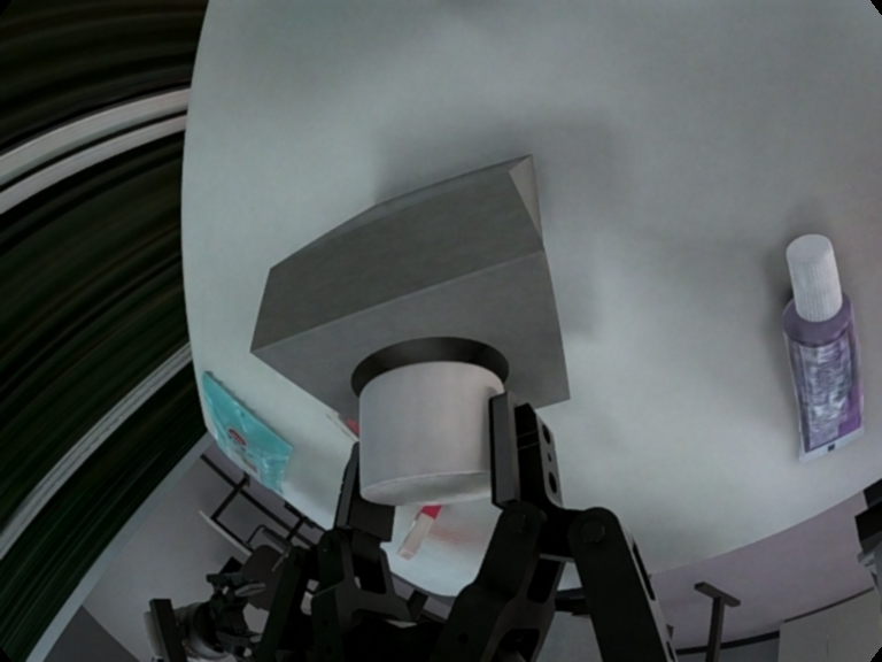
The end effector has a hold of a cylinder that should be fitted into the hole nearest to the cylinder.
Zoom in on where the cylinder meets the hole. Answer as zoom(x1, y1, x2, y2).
zoom(270, 250, 600, 580)
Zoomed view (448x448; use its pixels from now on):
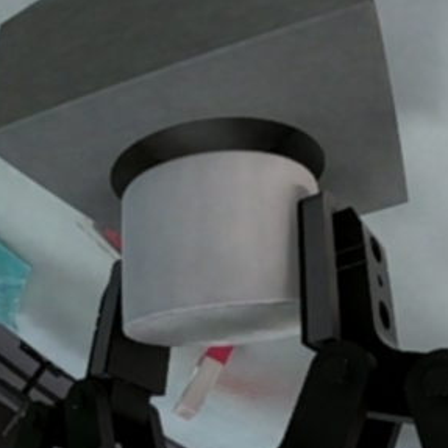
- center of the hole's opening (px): [218, 180]
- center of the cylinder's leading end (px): [219, 198]
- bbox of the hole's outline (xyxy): [109, 117, 324, 223]
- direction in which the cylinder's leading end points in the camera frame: [-0.09, -0.81, 0.58]
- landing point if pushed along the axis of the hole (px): [218, 188]
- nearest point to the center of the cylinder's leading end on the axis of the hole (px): [219, 190]

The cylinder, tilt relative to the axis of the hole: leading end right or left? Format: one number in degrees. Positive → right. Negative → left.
0.6

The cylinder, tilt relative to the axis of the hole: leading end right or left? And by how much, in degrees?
0.6° right

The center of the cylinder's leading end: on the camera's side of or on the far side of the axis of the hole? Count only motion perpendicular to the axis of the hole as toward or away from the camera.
far side

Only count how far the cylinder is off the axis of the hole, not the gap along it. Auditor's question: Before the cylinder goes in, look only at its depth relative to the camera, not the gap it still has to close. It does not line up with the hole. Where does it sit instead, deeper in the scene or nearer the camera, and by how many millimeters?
Deeper in the scene, 4.8 mm

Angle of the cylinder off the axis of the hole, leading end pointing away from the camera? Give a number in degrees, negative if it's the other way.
-0.8
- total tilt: 1.0°
